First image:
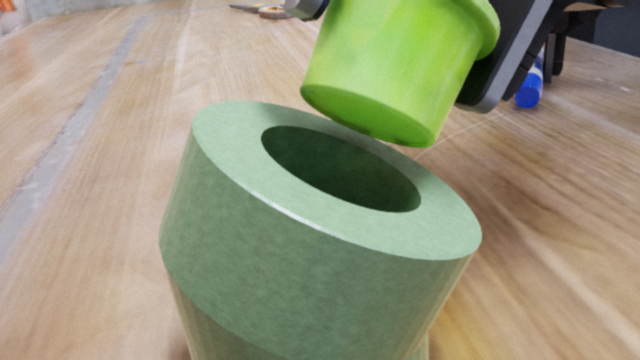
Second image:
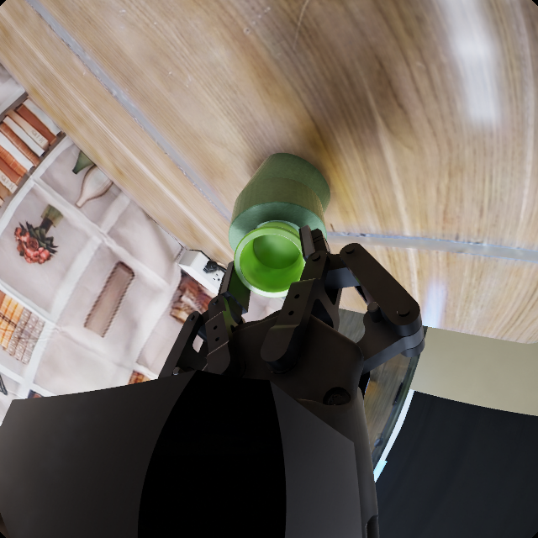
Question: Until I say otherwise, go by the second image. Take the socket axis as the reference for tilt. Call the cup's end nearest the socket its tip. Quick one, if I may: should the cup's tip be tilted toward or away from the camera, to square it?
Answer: Toward
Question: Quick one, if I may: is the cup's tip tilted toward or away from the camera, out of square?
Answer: Away
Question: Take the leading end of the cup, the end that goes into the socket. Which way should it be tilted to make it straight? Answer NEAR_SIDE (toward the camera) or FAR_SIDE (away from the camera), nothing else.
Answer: NEAR_SIDE
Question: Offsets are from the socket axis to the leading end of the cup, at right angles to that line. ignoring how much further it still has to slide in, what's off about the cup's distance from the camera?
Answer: it's too close
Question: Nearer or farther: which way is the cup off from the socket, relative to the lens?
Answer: Nearer
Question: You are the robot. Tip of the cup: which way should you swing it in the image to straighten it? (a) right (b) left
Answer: b
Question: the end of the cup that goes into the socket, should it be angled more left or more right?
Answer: left
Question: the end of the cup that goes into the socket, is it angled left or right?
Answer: right
